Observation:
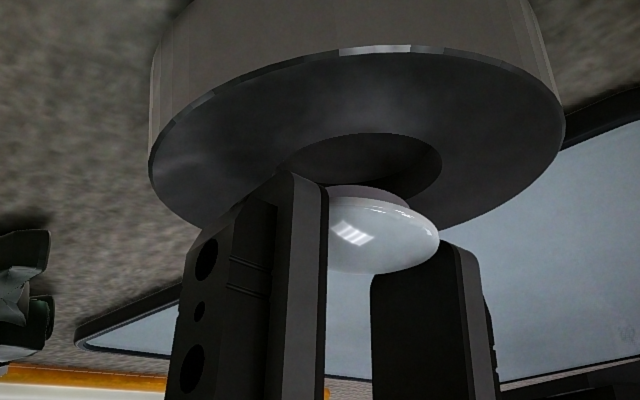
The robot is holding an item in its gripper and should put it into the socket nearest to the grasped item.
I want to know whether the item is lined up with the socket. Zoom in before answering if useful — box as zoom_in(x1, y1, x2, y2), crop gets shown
zoom_in(140, 10, 500, 370)
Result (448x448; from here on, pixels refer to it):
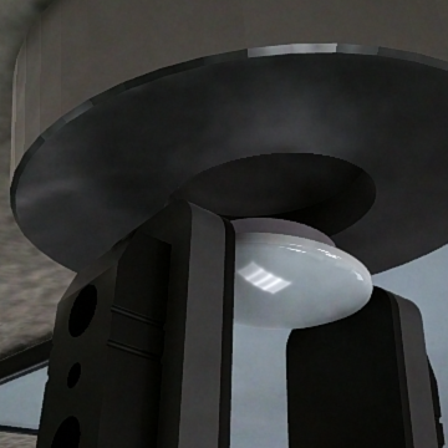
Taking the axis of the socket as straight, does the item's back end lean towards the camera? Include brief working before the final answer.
If it were straight, the item would be seen about 66° from end-on
It's seen about 65° from end-on
Its back end leans 66 - 65 = 1° towards the camera, so its leading end points away from the camera
Answer: yes
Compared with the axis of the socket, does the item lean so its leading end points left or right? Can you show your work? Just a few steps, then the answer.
Leading end at (269, 248)
10 mm back along its center line: (263, 313)
If it were straight, that would be at (277, 313)
The difference has a component of 13.0 px left
At about 7.2 px/mm, that's 13.0 / 7.2 = 1.8 mm
Its back end leans asin(1.8 / 10) = 10° that way, so its leading end points right
Answer: right
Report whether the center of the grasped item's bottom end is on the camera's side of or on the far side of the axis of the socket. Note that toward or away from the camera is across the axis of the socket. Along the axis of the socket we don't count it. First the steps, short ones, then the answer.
Leading end at (269, 248), socket at (269, 208)
Gap along the axis ≈ 4.7 mm
Pushed straight in, it lands at (265, 219)
Its miss has a component of 10.7 px away from the camera
Scale that way ≈ 3.06 px/mm
Offset = 10.7 / 3.06 = 3.5 mm
Answer: far side
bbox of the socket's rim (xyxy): [163, 152, 376, 252]
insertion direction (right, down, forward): [-0.09, -0.90, 0.42]
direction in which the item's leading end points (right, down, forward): [0.10, -0.90, 0.43]
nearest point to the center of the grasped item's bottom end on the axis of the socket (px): (273, 238)
